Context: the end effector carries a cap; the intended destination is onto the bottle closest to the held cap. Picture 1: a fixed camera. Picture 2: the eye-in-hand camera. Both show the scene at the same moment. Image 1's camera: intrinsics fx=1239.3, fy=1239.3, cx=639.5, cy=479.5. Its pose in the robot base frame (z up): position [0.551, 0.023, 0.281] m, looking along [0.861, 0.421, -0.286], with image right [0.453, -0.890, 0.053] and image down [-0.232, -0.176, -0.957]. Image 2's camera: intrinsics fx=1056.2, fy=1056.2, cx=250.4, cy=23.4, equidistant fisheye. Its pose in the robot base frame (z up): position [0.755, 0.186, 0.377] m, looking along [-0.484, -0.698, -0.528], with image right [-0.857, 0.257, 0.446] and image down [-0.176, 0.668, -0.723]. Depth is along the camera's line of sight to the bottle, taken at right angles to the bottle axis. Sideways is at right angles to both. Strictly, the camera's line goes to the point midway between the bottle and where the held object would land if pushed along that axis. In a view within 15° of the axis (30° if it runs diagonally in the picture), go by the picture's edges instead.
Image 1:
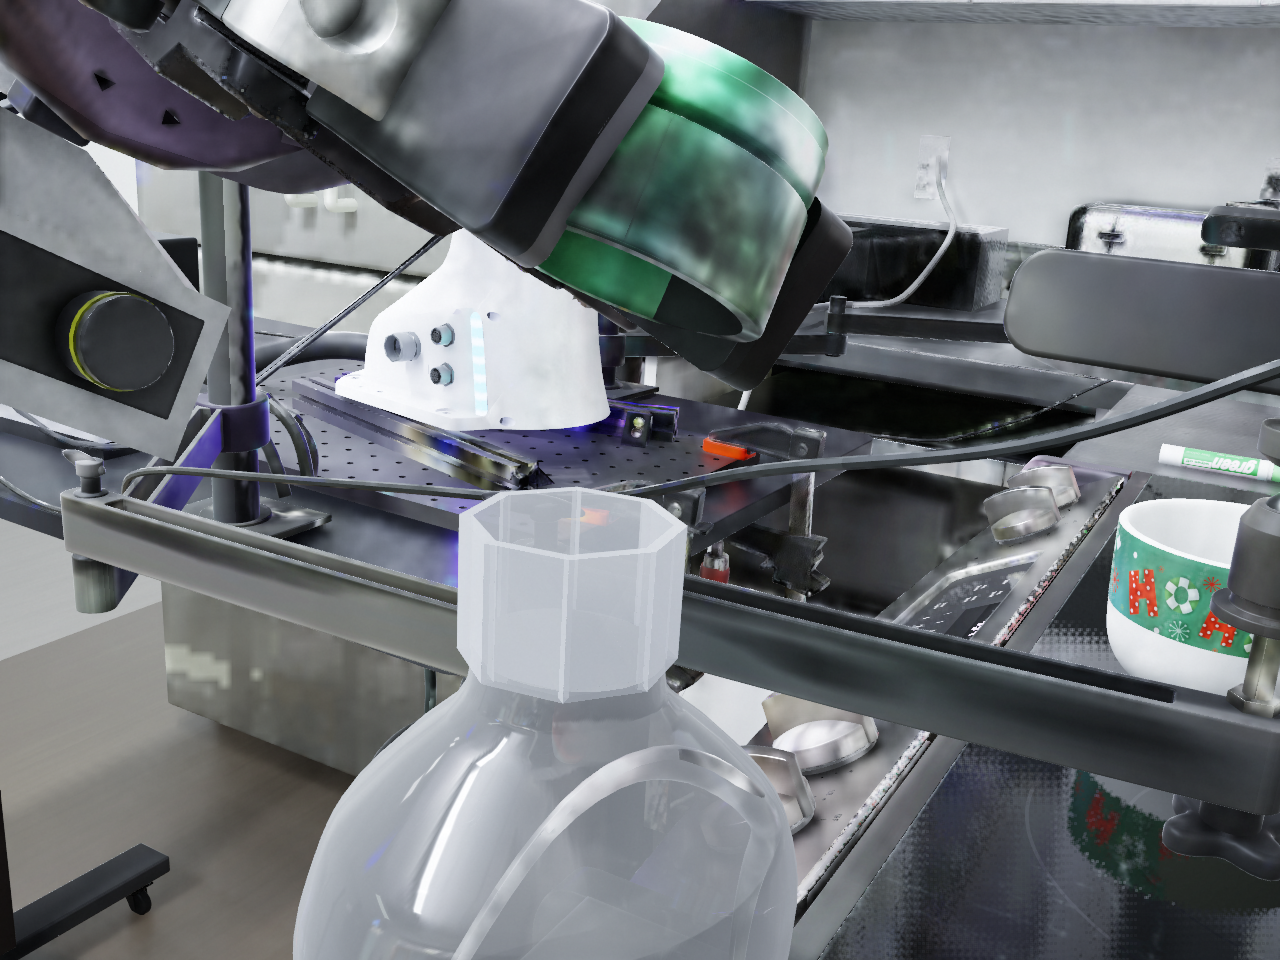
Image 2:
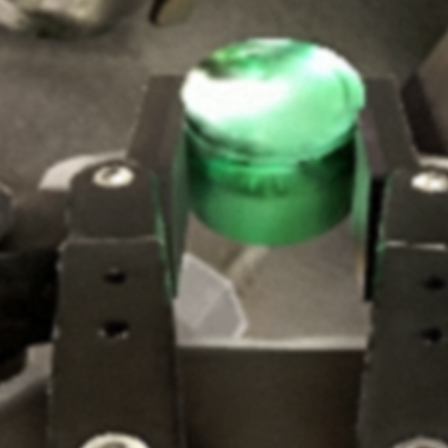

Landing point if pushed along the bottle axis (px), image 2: (203, 275)
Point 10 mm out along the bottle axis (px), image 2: (209, 273)

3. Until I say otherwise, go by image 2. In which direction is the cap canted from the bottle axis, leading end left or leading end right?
Right
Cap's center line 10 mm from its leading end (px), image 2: (271, 138)
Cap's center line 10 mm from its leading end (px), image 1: (654, 188)

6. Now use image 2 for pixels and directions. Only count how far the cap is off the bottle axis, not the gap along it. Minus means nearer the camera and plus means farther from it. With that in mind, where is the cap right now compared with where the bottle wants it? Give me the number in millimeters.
+8.7 mm

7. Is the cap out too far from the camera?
Yes
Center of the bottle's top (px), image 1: (573, 519)
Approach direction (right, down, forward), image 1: [-0.05, 0.96, 0.29]
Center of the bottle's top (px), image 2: (185, 304)
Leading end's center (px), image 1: (617, 280)
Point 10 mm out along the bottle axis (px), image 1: (576, 432)
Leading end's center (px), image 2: (271, 182)
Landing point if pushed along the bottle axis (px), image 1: (604, 545)
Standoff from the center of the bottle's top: 0.0278 m

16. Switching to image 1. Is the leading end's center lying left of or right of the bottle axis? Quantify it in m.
0.0035 m right

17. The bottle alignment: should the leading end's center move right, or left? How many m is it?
0.0035 m left

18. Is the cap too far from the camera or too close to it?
Too close to the camera, by 8.0 mm.

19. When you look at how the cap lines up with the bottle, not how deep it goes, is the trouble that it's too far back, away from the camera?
No

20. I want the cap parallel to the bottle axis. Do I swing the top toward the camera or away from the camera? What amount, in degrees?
19° toward

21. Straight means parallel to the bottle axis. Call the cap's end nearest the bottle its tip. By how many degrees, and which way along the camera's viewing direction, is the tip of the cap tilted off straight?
19° toward the camera
